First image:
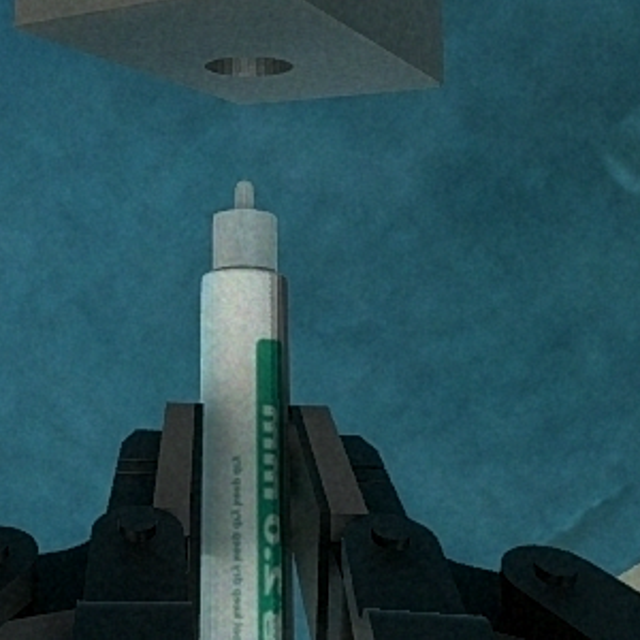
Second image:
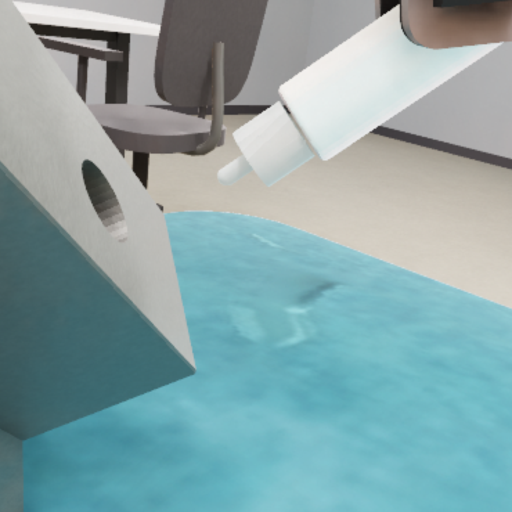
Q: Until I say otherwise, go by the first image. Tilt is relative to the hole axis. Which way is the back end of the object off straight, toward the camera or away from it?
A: Toward the camera, by 12°.

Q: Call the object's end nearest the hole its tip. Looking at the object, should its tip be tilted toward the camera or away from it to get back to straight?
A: toward

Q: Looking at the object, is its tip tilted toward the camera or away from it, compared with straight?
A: away

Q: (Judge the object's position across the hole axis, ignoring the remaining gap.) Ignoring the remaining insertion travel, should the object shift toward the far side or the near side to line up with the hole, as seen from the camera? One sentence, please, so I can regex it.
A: It should shift toward the near side.
